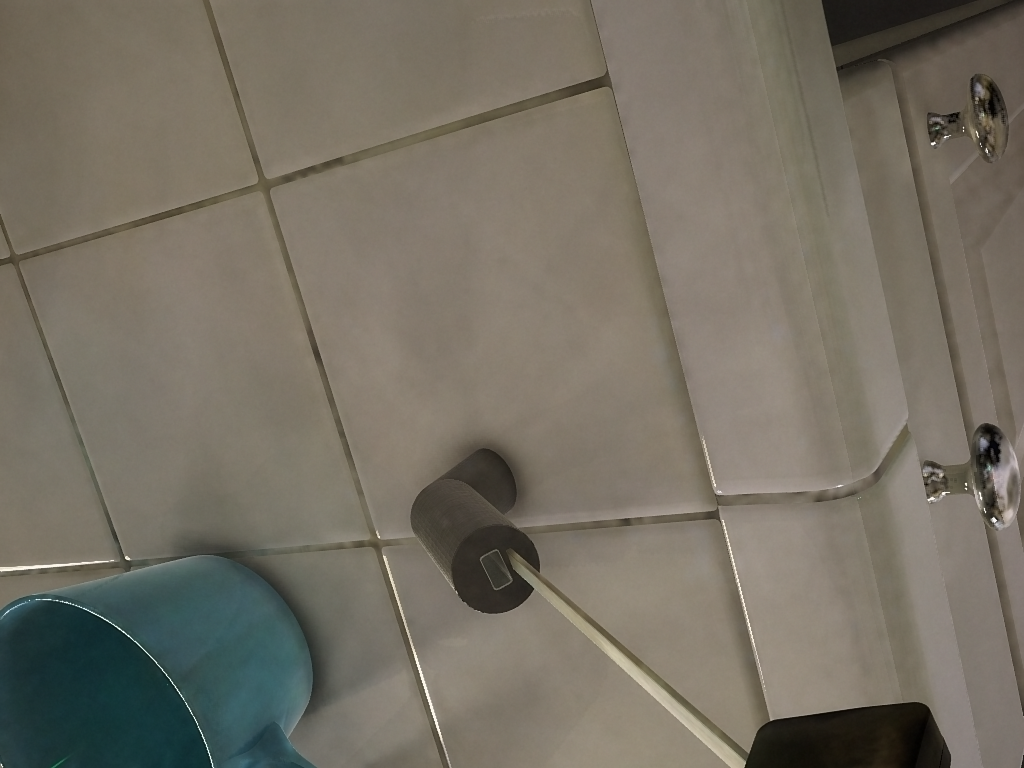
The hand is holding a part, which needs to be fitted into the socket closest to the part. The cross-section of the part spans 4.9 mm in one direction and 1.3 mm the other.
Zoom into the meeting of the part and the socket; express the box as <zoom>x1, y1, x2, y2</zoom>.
<zoom>460, 500, 560, 600</zoom>
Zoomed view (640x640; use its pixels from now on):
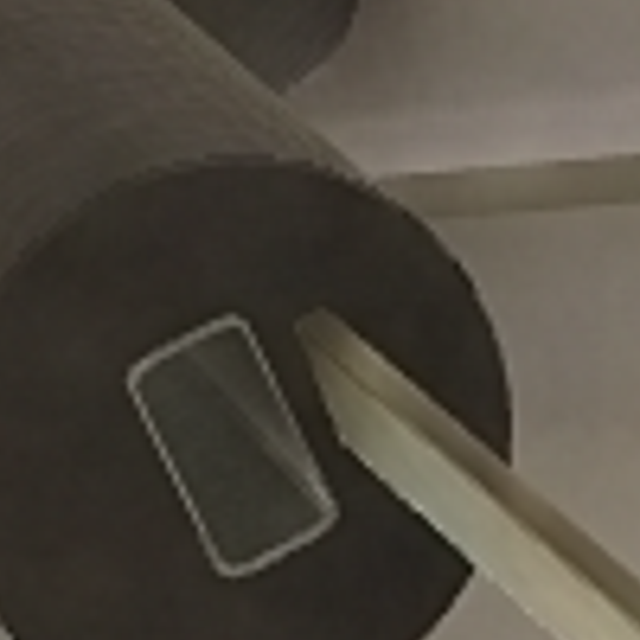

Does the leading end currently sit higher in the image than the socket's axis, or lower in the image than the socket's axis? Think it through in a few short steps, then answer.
Leading end at (335, 376), socket at (232, 446)
Gap along the axis ≈ 1.7 mm
Pushed straight in, it lands at (323, 364)
Its miss has a component of 76.9 px up in the image
Scale that way ≈ 28.77 px/mm
Offset = 76.9 / 28.77 = 2.7 mm
=> higher

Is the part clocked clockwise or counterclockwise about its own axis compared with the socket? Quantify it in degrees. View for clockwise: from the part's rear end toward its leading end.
3 degrees clockwise

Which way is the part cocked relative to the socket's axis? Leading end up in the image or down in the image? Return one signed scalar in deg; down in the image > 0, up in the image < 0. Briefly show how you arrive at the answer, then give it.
Leading end at (335, 376)
20 mm back along its center line: (516, 537)
If it were straight, that would be at (478, 519)
The difference has a component of 20.7 px down in the image
At about 31.11 px/mm, that's 20.7 / 31.11 = 0.7 mm
Its rear end leans asin(0.7 / 20) = 2° that way, so its leading end points up in the image
=> -2

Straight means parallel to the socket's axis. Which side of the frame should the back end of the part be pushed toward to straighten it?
Left

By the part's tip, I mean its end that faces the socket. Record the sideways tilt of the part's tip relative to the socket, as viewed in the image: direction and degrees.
Left, 4°
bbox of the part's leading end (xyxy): [292, 304, 377, 447]
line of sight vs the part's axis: 22 degrees
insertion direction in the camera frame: [-0.23, -0.09, 0.97]
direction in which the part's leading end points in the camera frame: [-0.29, -0.12, 0.95]
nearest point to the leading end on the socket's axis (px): (243, 458)
